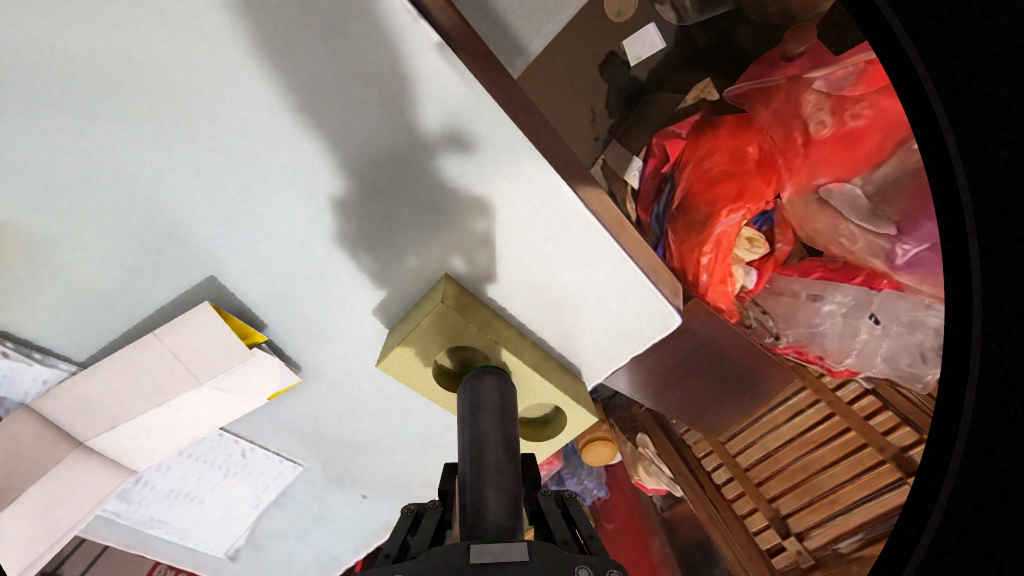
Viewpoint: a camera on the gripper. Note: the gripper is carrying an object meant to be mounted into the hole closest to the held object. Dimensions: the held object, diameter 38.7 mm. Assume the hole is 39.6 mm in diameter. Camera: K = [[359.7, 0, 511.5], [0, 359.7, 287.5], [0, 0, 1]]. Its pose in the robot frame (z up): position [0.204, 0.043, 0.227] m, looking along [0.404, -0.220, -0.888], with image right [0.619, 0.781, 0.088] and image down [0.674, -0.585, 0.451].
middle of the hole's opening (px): (462, 370)
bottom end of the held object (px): (486, 386)
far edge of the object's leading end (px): (486, 405)
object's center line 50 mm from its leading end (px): (489, 448)
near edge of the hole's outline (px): (462, 345)
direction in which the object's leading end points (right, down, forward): [-0.09, -0.43, 0.90]
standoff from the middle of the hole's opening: 1.4 mm
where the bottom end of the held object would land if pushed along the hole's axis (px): (486, 384)
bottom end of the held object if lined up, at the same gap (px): (462, 372)
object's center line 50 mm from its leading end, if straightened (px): (489, 450)

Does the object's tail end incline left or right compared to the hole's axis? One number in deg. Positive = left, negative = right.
0

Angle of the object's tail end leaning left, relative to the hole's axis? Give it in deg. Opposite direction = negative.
0

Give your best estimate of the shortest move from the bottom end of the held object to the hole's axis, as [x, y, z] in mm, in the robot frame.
[-19.4, -3.8, 0.0]

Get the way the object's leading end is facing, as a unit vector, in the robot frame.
[0.02, -0.01, -1.00]

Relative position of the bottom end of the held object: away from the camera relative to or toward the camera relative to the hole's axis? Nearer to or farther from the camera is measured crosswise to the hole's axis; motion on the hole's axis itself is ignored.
away

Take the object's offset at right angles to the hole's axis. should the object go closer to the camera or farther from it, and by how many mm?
closer to the camera, 12.1 mm

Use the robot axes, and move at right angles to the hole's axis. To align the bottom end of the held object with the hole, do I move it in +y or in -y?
-y

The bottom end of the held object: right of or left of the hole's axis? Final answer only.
right

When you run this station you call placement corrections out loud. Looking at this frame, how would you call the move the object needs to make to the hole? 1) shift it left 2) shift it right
1
